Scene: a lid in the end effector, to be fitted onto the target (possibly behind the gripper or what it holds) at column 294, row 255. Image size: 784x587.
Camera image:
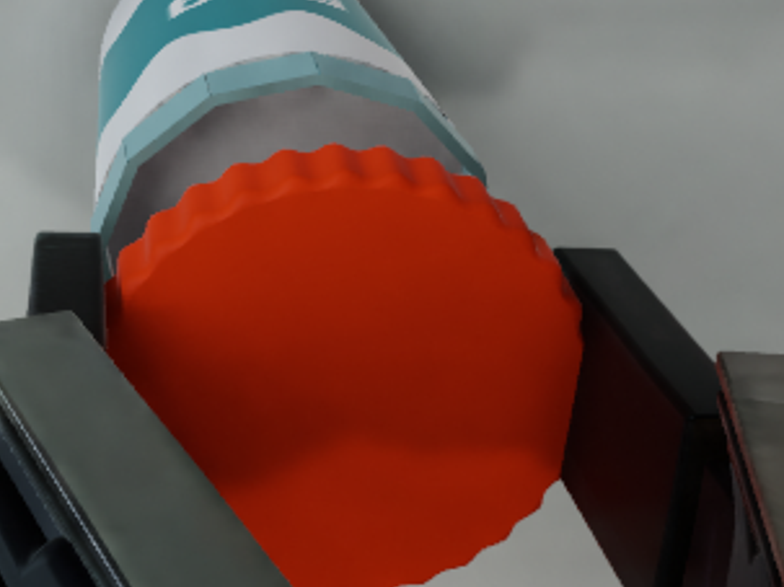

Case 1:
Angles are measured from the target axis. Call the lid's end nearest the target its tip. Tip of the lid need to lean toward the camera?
Yes
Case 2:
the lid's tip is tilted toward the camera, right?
no
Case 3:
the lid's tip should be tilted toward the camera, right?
yes
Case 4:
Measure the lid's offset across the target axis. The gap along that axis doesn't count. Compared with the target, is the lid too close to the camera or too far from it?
Too far
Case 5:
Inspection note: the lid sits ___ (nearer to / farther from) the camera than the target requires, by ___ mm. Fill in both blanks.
Farther from, 4.3 mm
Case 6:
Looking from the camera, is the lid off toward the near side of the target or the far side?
Far side
